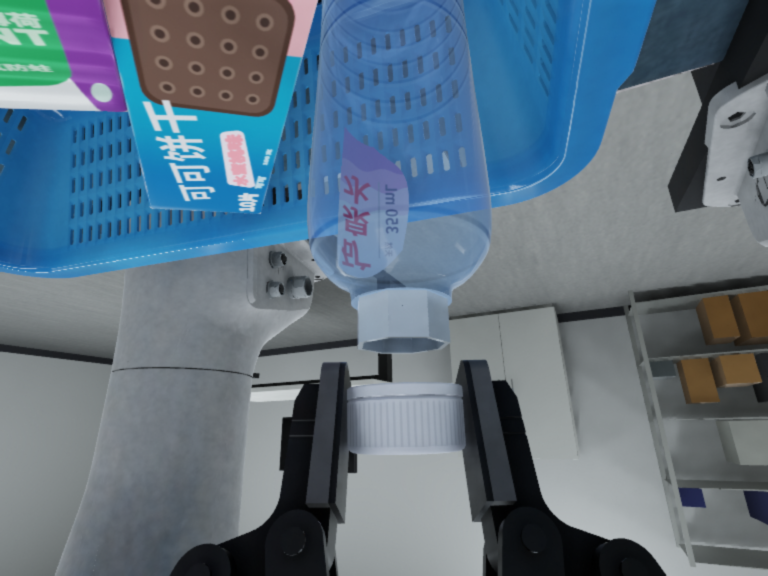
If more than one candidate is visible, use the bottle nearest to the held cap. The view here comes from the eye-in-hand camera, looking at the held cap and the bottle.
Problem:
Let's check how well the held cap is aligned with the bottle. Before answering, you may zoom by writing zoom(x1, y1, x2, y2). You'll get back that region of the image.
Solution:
zoom(320, 290, 500, 470)
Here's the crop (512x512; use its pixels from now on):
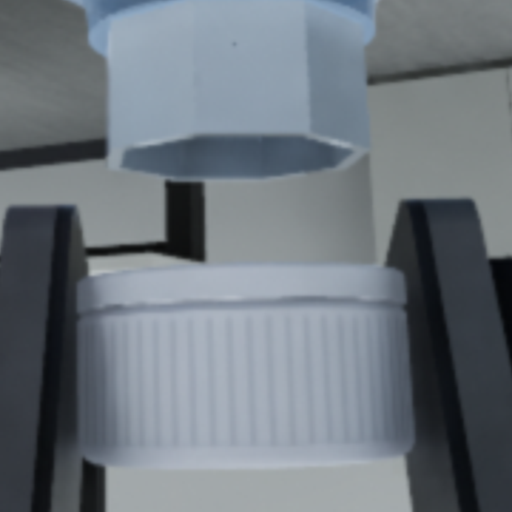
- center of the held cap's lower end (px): (239, 278)
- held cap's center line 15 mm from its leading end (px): (245, 436)
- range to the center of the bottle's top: 11.8 cm
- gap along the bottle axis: 11.4 mm
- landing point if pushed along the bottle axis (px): (235, 166)
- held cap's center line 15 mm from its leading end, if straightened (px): (244, 436)
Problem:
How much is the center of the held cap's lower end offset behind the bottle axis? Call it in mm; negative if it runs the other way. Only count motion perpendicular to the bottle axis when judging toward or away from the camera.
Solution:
4.0
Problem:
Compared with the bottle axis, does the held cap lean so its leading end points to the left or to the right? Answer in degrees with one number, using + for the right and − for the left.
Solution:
0
